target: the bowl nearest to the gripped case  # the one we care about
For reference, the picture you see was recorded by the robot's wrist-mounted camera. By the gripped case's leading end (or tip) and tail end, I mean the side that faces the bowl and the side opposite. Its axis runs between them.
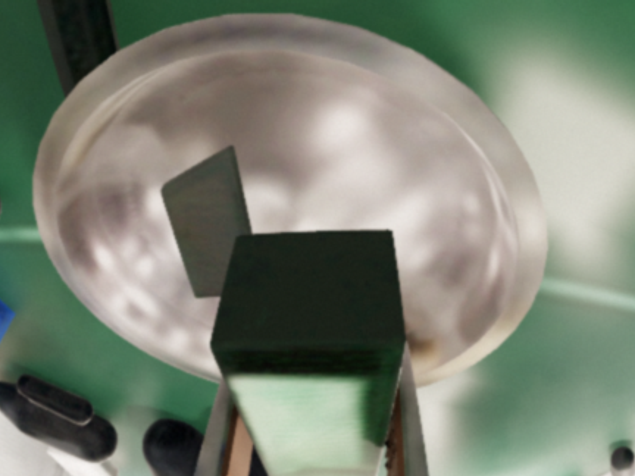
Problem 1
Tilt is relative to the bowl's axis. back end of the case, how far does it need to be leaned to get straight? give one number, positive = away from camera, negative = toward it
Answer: +4°
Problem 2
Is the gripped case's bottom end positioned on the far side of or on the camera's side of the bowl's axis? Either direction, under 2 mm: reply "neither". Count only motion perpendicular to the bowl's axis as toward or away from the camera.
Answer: far side
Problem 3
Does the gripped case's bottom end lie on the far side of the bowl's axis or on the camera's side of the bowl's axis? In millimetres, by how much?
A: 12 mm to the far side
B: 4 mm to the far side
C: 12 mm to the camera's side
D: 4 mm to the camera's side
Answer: A
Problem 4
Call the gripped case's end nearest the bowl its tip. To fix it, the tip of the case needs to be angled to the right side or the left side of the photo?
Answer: It needs to be angled to the right side.
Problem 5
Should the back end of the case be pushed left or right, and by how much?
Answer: Left, 4°
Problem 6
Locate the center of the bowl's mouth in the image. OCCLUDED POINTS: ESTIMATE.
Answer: [273, 285]
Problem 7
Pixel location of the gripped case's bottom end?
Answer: [321, 336]
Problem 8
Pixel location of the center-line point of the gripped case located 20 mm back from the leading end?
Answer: [319, 382]
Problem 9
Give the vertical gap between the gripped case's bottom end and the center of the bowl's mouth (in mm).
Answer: 11
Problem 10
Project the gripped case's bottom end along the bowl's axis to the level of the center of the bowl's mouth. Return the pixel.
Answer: [324, 314]
